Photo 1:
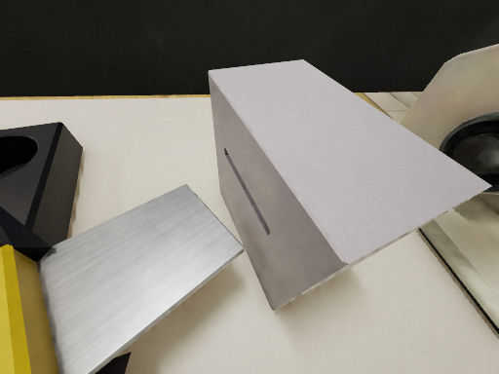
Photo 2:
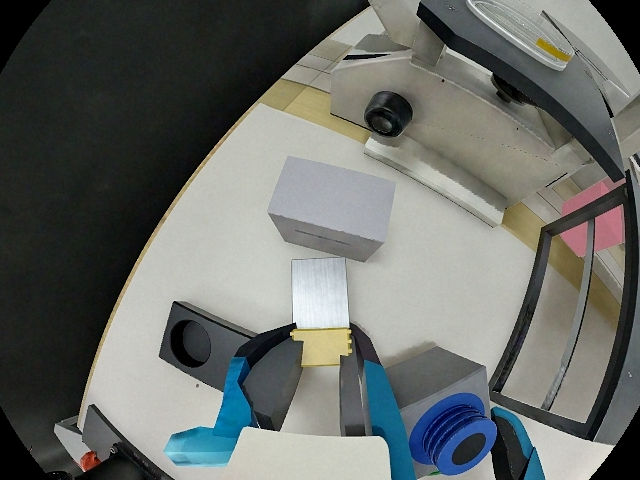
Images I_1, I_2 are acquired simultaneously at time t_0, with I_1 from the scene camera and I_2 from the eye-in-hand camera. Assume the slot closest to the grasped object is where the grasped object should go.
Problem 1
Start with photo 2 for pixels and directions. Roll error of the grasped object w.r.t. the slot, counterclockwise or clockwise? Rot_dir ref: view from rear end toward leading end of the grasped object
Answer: Counterclockwise
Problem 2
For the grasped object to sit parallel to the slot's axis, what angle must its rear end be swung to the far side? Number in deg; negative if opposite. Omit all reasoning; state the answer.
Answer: 8
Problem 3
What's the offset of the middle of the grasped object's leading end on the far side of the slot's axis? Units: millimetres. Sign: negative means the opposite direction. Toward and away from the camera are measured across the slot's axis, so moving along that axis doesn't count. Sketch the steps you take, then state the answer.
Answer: Photo 2: leading end at (318, 258), slot at (322, 237)
Photo 1: leading end at (212, 213), slot at (243, 185)
Let g be the gap along the axis, d the offset away from photo 2's camera, and s the offset to the right in photo 2
s ≈ 1.2 mm
In photo 2 it looks 17.1 mm out along the axis: 0.97 g + 0.25 d = 17.1
In photo 1 it looks 7.5 mm across the axis (down is positive): 0.52 d + 0.85 s = 7.5
Solving: g = 14.4 mm, d = 12.5 mm
Answer: 12.5
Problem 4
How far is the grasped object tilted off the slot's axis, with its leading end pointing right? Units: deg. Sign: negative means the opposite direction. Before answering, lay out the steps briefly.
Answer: Leading end at (318, 258)
50 mm back along its center line: (320, 320)
If it were straight, that would be at (301, 318)
The difference has a component of 18.9 px right
At about 1.29 px/mm, that's 18.9 / 1.29 = 14.7 mm
Its rear end leans asin(14.7 / 50) = 17° that way, so its leading end points left
Answer: -17
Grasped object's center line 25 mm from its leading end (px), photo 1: (156, 247)
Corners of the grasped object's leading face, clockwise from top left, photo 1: (187, 183), (244, 246), (243, 249), (187, 187)
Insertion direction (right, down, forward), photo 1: [0.91, -0.29, 0.30]
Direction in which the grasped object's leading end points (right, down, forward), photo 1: [0.73, -0.43, 0.53]
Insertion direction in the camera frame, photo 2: [0.26, -0.94, 0.24]
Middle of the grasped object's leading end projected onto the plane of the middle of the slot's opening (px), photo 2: (323, 241)
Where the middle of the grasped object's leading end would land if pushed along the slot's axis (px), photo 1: (242, 202)
